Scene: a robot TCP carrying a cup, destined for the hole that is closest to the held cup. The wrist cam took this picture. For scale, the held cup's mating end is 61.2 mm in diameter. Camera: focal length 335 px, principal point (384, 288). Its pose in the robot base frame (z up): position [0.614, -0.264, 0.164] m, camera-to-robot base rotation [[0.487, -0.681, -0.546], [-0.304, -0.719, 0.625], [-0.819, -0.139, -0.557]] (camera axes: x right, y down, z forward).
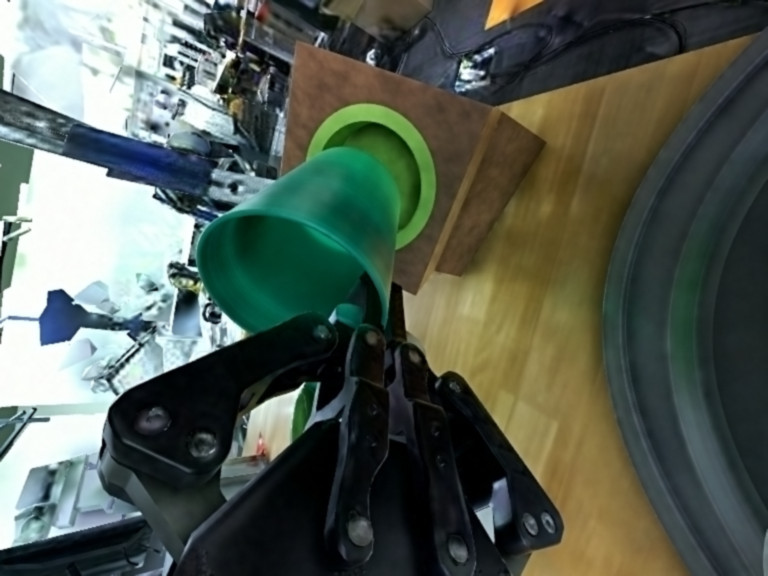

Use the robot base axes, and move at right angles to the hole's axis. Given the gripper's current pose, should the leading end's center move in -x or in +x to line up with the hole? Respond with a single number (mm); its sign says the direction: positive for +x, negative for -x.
+6.1
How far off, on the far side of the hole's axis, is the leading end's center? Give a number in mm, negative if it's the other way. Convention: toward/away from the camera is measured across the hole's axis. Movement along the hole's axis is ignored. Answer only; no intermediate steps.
+5.1
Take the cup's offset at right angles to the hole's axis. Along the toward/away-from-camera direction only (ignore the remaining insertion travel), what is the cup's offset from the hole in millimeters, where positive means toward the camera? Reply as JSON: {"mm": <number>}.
{"mm": -5.1}
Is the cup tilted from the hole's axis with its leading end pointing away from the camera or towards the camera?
Away
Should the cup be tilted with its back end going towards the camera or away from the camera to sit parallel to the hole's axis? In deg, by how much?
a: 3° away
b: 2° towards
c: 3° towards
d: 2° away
a
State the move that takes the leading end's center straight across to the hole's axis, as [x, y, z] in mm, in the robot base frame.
[6.1, -0.4, -0.4]
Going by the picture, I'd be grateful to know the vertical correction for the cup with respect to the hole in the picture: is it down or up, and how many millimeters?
Up, 3.4 mm
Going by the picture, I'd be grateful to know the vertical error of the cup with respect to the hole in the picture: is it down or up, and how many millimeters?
Down, 3.4 mm
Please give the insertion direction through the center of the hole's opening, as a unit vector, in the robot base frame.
[0.00, 0.69, -0.73]
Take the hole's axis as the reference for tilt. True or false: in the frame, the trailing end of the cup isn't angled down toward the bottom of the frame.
False
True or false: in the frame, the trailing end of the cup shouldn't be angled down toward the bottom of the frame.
True
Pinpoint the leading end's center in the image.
(351, 196)
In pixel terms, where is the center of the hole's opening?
(365, 185)
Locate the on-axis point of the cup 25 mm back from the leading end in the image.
(337, 220)
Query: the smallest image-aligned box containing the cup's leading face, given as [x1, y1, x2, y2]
[304, 145, 400, 238]
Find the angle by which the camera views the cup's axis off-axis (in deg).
33
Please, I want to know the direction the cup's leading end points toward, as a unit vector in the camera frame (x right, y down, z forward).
[0.21, -0.67, 0.72]
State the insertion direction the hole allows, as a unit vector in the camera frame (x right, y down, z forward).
[0.39, -0.39, 0.83]
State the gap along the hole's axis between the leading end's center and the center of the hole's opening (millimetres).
10.8
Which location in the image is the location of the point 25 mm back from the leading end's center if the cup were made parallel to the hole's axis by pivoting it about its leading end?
(327, 205)
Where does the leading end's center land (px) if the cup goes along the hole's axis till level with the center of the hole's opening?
(360, 193)
